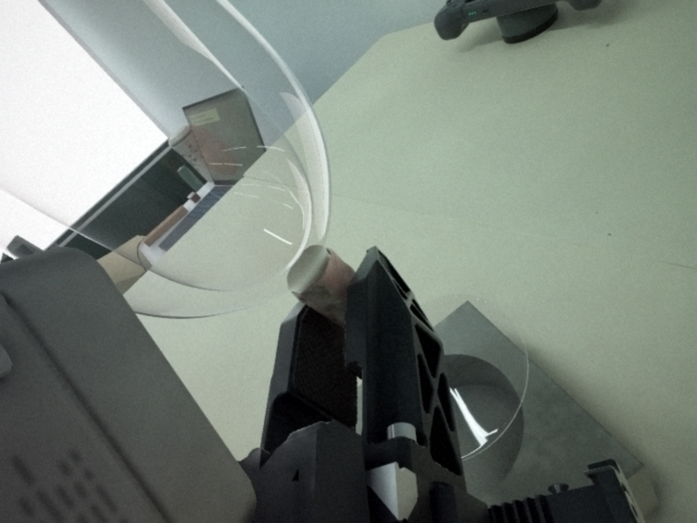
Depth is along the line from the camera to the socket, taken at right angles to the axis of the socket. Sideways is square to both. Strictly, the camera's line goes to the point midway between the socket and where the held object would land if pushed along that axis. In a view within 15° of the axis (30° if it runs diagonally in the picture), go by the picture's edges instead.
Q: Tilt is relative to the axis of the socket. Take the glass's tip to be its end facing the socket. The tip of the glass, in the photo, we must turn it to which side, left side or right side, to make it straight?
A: left
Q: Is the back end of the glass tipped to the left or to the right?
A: left
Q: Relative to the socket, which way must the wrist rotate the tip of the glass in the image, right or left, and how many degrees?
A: Left, 8.2 degrees
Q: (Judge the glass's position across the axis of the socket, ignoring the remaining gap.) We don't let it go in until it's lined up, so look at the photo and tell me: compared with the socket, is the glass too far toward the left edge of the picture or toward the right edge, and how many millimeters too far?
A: Toward the right edge, 13 mm
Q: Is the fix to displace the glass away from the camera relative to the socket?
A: Yes
